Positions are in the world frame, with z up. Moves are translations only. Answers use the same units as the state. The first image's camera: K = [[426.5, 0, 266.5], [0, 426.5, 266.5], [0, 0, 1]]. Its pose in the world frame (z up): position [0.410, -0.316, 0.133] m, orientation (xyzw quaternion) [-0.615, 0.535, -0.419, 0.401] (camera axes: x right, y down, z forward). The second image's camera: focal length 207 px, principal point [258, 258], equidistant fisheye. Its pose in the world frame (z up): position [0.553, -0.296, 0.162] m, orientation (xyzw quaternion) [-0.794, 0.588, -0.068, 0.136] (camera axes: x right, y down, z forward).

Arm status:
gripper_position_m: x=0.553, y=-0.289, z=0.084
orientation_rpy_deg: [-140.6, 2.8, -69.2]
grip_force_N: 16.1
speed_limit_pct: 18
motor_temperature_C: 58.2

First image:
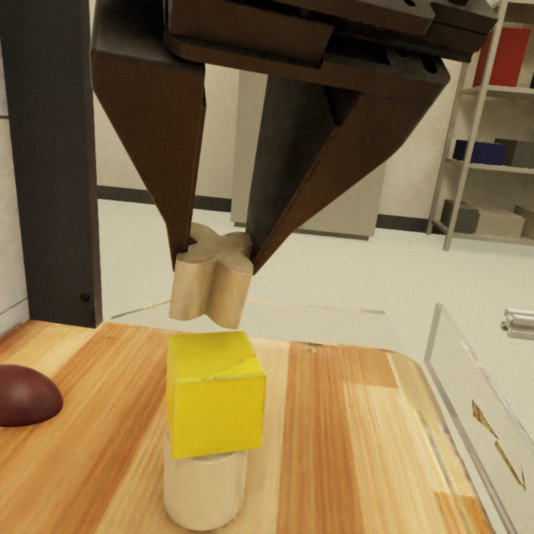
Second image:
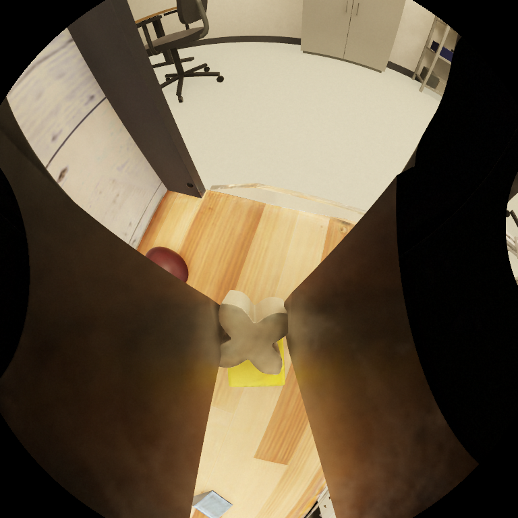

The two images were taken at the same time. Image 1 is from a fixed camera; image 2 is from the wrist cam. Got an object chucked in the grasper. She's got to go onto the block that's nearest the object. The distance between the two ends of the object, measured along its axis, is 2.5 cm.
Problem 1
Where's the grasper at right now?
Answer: x=0.553, y=-0.289, z=0.084

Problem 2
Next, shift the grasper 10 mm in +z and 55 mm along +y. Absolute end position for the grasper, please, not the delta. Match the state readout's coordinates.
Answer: x=0.553, y=-0.234, z=0.094

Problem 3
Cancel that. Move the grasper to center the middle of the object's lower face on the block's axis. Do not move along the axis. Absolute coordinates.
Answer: x=0.534, y=-0.296, z=0.084
